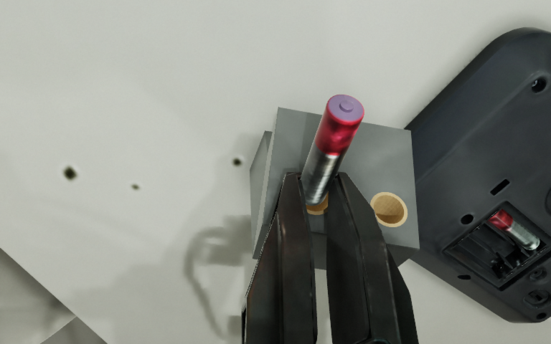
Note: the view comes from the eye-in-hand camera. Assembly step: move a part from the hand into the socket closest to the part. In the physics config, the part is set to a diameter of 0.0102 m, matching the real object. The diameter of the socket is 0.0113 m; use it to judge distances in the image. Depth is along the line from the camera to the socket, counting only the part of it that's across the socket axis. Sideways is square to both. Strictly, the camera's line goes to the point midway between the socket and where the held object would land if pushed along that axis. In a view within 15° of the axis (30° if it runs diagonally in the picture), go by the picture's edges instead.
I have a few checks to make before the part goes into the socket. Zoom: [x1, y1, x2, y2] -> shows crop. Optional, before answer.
[240, 110, 370, 240]
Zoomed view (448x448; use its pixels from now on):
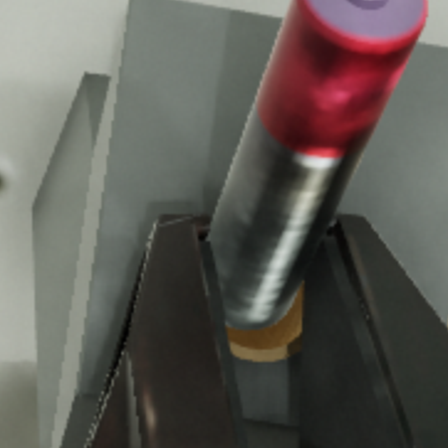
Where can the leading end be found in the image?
(241, 290)
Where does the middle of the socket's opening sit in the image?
(255, 299)
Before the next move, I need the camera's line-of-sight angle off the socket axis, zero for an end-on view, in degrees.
30°
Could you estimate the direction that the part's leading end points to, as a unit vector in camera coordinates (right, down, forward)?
[-0.15, 0.57, 0.81]
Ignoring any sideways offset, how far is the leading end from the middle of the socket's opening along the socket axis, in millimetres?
3.4 mm
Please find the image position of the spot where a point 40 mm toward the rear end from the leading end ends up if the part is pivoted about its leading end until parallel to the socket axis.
(351, 52)
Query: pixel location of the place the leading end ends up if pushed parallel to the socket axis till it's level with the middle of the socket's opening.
(234, 305)
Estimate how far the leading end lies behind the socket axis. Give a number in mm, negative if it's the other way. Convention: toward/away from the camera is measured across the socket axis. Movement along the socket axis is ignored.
-1.7
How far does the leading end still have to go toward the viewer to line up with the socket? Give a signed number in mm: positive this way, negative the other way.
-1.7
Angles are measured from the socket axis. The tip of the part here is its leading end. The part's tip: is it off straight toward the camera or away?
Toward, by 4°.
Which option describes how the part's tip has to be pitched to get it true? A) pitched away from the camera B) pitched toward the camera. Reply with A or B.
A
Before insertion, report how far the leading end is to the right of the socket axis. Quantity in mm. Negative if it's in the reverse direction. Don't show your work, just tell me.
-1.7
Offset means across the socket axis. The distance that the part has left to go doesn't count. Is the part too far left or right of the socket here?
left
